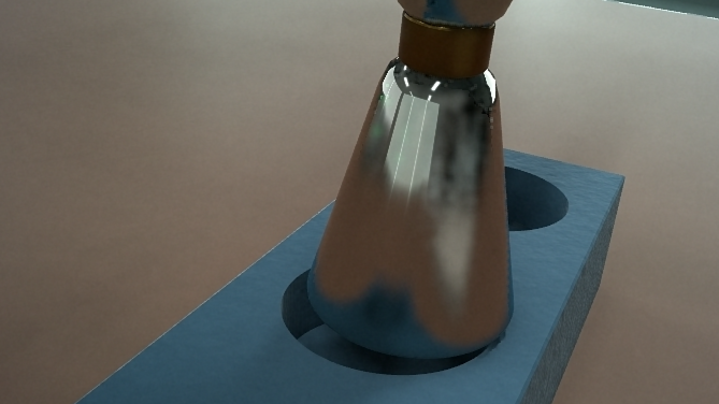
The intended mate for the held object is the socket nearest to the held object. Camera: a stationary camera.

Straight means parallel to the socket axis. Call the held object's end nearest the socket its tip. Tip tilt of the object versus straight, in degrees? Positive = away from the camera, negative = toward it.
+4°
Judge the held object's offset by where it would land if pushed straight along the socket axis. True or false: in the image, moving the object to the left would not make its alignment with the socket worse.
True
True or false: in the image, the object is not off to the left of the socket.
True
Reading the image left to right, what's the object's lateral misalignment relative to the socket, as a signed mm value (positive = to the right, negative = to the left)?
+4.1 mm
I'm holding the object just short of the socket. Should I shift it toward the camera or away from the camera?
I should shift it toward the camera.
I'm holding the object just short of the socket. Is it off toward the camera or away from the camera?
It's off away from the camera.
